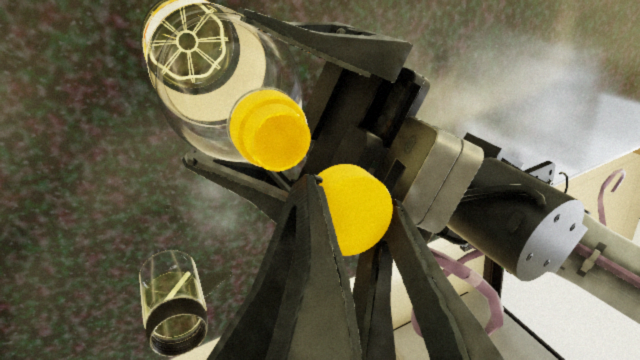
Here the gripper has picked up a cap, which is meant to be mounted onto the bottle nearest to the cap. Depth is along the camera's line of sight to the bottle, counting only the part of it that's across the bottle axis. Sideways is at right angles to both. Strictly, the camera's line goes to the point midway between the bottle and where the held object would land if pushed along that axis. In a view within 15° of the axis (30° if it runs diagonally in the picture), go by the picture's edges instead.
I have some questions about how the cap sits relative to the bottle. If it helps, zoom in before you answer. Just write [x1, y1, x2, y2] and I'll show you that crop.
[220, 50, 430, 260]
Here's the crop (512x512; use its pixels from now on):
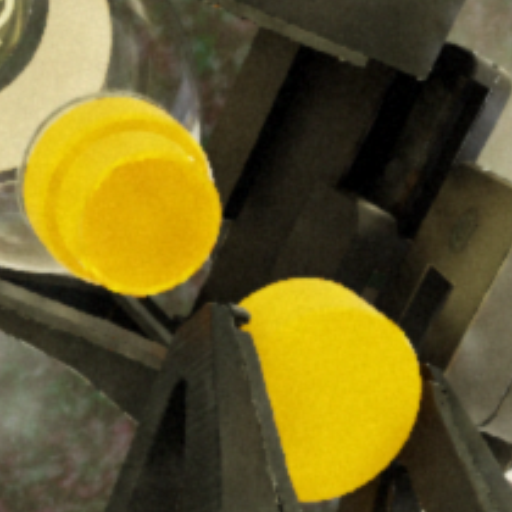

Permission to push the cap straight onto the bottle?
Not yet. Tilt the cap's rear end 7° away from the camera, pivoting on its leading end. Move the cap 1.63 cm toward the camera. Then guide it straight on.

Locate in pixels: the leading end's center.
(292, 373)

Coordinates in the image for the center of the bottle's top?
(150, 226)

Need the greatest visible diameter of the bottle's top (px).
156

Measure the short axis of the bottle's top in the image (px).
136

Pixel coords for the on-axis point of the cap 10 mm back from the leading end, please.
(321, 402)

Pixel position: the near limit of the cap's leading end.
(230, 309)

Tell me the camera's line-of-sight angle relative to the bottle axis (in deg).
28

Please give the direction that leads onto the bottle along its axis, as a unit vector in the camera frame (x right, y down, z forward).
[-0.41, -0.42, 0.81]

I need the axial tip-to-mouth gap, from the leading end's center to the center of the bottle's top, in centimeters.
3.15

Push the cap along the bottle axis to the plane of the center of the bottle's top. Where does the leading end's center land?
(209, 287)

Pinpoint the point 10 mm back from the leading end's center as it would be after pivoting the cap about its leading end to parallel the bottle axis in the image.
(325, 407)

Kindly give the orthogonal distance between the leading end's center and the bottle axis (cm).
1.63
